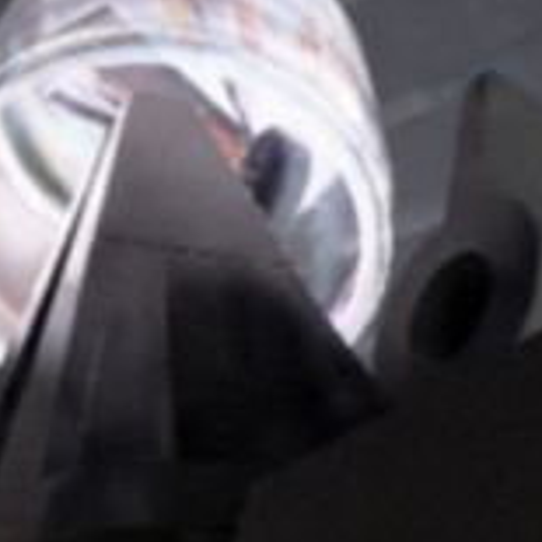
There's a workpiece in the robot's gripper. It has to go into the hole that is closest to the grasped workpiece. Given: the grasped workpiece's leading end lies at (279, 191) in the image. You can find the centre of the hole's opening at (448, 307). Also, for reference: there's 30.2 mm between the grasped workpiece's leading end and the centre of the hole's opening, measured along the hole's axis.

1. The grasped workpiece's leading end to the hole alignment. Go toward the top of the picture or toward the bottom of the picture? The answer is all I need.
down

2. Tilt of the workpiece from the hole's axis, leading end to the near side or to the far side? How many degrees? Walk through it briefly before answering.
If it were straight, the workpiece would be seen about 72° from end-on
It's seen about 67° from end-on
Its tail end leans 72 - 67 = 5° to the near side, so its leading end points to the far side
=> far side, 5°

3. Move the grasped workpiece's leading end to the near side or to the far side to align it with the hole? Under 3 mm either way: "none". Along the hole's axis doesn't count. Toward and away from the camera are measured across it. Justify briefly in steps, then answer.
Leading end at (279, 191), hole at (448, 307)
Gap along the axis ≈ 30.2 mm
Pushed straight in, it lands at (433, 276)
Its miss has a component of 28.0 px to the far side
Scale that way ≈ 3.19 px/mm
Offset = 28.0 / 3.19 = 8.8 mm
=> near side

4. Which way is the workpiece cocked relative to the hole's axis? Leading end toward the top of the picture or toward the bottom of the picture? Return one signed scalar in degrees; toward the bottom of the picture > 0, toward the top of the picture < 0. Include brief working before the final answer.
Leading end at (279, 191)
30 mm back along its center line: (107, 118)
If it were straight, that would be at (113, 99)
The difference has a component of 19.9 px toward the bottom of the picture
At about 6.67 px/mm, that's 19.9 / 6.67 = 3.0 mm
Its tail end leans asin(3.0 / 30) = 6° that way, so its leading end points toward the top of the picture
=> -6
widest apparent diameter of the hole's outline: 126 px
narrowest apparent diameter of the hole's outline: 66 px
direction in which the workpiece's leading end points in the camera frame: [0.88, 0.37, 0.29]
